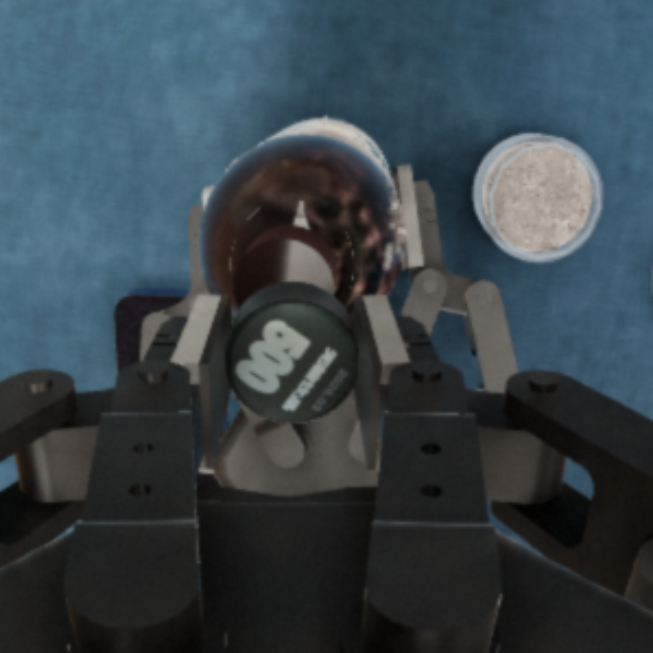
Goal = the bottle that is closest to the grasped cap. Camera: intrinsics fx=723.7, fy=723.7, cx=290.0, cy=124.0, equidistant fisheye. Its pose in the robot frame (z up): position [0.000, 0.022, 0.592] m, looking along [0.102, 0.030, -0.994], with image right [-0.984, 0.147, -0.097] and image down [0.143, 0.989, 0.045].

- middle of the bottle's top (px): (283, 288)
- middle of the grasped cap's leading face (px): (292, 340)
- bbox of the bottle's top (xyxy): [232, 238, 334, 335]
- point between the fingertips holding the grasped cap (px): (292, 349)
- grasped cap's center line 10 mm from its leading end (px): (292, 356)
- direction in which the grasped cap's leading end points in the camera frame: [0.01, -0.05, 1.00]
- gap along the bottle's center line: 9 mm
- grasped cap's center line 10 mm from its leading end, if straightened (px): (288, 355)
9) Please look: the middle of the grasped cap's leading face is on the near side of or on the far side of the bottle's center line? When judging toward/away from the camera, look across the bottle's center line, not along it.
far side
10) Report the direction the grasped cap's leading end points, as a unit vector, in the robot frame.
[0.08, -0.02, -1.00]
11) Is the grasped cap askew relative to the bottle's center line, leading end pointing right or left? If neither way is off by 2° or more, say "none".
left
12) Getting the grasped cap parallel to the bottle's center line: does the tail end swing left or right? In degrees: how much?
5° left
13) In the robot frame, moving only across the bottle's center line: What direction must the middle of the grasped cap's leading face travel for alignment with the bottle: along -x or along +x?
+x
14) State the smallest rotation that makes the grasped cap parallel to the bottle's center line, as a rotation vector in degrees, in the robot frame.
[1, 5, 0]
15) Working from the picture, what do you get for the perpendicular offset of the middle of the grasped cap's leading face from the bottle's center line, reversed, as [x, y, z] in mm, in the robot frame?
[1.6, -10.0, 0.0]
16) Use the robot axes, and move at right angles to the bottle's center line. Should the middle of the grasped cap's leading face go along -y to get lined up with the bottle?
yes
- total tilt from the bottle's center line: 5°
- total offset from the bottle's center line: 10 mm
